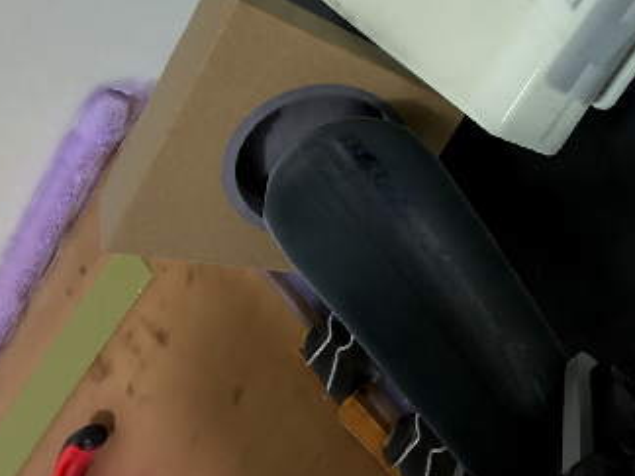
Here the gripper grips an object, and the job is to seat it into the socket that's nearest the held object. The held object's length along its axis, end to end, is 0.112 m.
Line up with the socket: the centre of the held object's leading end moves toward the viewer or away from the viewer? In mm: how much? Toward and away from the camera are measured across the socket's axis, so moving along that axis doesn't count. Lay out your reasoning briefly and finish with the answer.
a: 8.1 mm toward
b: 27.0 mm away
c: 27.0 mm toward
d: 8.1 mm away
Leading end at [332, 161], socket at [325, 165]
Gap along the axis ≈ 11.4 mm
Pushed straight in, it lands at [322, 144]
Its miss has a component of 20.5 px toward the viewer
Scale that way ≈ 2.54 px/mm
Offset = 20.5 / 2.54 = 8.1 mm
So: d
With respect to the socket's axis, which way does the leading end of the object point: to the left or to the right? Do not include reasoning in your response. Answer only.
Left
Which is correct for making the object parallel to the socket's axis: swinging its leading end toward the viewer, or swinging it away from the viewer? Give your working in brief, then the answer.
Leading end at [332, 161]
50 mm back along its center line: [422, 281]
If it were straight, that would be at [390, 260]
The difference has a component of 45.5 px away from the viewer
At about 2.42 px/mm, that's 45.5 / 2.42 = 18.8 mm
Its rear end leans asin(18.8 / 50) = 22° that way, so its leading end points toward the viewer
So: Away
